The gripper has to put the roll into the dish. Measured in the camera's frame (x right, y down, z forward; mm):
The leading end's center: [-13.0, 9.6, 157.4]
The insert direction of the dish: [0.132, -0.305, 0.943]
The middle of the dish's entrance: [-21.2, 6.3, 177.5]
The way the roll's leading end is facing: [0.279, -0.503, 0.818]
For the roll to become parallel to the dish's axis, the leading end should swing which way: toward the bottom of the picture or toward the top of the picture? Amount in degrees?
Down, 13 degrees
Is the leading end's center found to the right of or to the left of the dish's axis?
Right
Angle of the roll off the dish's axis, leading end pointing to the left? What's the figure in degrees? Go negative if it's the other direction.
-9
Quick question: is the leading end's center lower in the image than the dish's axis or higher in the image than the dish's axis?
Higher
